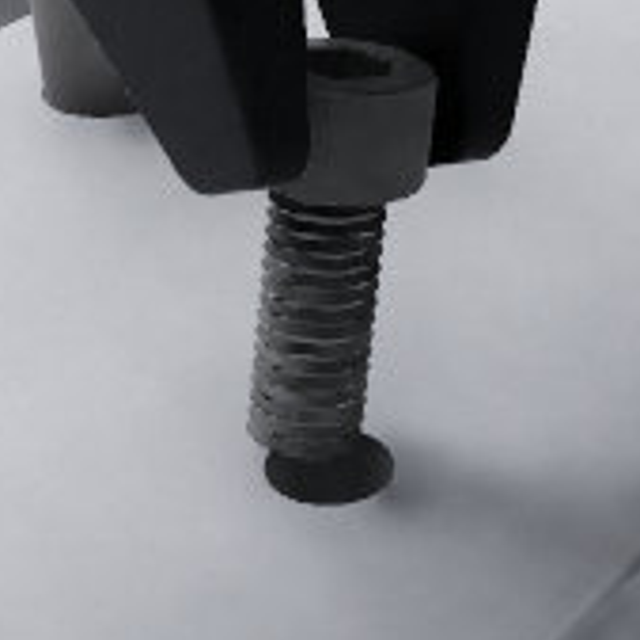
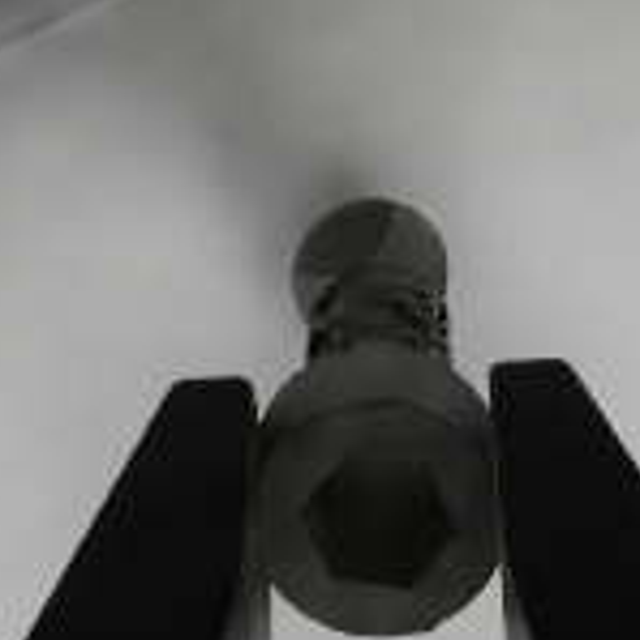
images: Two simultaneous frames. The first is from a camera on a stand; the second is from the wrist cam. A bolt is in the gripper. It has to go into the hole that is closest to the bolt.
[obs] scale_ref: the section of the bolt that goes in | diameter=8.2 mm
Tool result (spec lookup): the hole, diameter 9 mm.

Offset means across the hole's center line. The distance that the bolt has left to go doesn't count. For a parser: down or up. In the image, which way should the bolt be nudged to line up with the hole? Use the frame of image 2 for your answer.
up

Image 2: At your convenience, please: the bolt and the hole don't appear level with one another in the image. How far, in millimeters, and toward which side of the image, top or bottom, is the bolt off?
Toward the bottom, 2.9 mm

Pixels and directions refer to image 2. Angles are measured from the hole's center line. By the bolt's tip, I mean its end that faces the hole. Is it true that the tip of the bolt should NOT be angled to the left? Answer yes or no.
no
